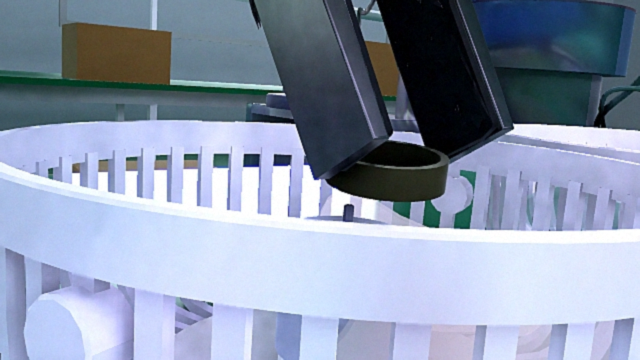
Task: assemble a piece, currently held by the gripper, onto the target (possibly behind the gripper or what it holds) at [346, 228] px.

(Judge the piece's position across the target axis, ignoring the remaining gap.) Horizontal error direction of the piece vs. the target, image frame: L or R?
R
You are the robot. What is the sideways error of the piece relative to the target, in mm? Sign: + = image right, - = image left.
+8.0 mm
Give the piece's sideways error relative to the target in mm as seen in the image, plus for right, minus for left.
+8.0 mm
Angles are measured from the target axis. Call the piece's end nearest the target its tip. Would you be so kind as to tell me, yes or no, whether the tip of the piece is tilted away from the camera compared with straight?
Yes
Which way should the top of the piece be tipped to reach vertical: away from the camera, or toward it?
away
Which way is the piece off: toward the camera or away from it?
Away from the camera, 4.1 mm.
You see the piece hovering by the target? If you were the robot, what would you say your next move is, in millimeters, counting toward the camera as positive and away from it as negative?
+4.1 mm
